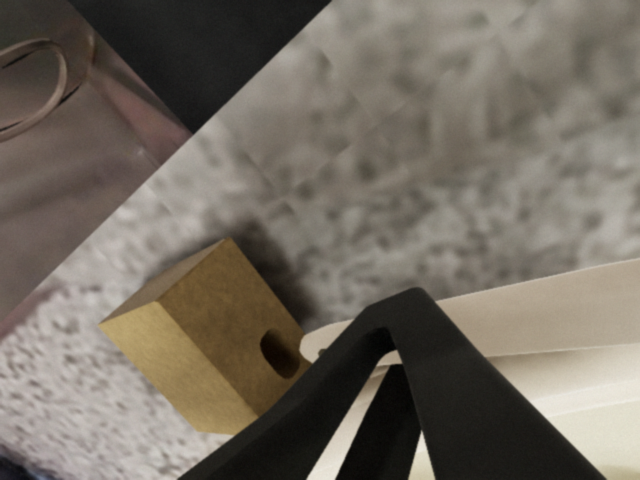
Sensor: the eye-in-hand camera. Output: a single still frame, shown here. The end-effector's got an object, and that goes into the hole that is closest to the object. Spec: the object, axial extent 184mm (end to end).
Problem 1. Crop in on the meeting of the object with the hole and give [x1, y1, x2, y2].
[240, 280, 350, 390]
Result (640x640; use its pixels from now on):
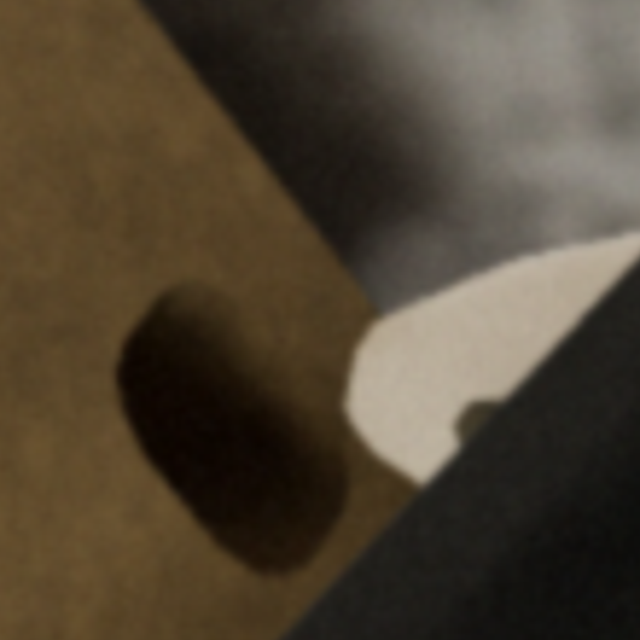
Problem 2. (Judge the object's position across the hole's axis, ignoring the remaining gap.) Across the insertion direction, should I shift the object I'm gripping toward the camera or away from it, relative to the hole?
I should shift it toward the camera.
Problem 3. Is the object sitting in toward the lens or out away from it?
out
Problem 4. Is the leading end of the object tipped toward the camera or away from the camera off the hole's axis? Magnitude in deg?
toward, 1°
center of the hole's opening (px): (237, 427)
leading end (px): (378, 414)
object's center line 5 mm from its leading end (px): (452, 403)
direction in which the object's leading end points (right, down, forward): [-0.70, 0.28, 0.66]
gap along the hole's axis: 4.5 mm
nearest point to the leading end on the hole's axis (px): (298, 419)
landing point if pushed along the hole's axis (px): (317, 422)
